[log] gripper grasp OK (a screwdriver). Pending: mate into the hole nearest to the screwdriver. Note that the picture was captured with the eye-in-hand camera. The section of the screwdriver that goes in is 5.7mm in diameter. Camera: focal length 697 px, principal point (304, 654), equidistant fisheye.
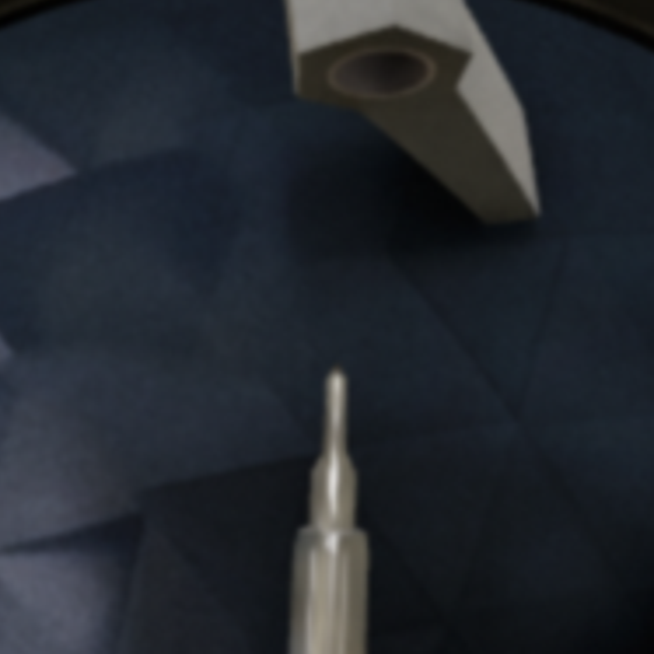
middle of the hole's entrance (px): (381, 74)
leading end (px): (337, 364)
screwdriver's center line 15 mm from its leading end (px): (331, 528)
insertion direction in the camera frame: [-0.09, -0.95, -0.28]
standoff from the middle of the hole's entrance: 25.9 mm
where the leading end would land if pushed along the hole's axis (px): (310, 111)
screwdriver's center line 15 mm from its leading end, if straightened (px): (351, 527)

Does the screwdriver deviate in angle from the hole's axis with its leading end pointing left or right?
right

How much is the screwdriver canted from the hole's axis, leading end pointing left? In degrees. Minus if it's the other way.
-7

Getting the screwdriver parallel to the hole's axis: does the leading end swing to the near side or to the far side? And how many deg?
near side, 1 degree

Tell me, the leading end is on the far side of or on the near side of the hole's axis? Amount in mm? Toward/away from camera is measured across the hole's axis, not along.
far side, 6.2 mm

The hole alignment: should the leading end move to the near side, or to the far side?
near side
